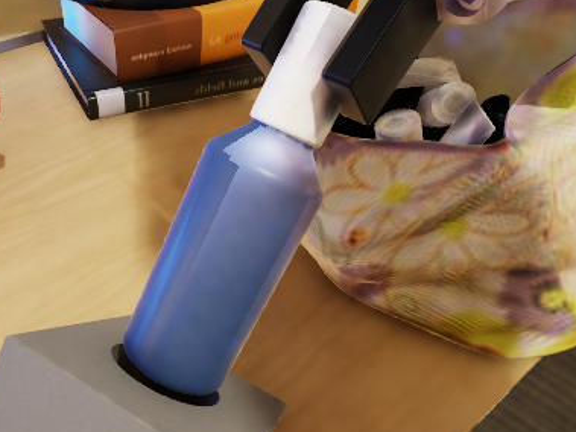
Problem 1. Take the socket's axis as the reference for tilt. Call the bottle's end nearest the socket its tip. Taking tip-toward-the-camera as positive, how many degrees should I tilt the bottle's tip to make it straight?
10 degrees

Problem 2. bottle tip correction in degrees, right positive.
2
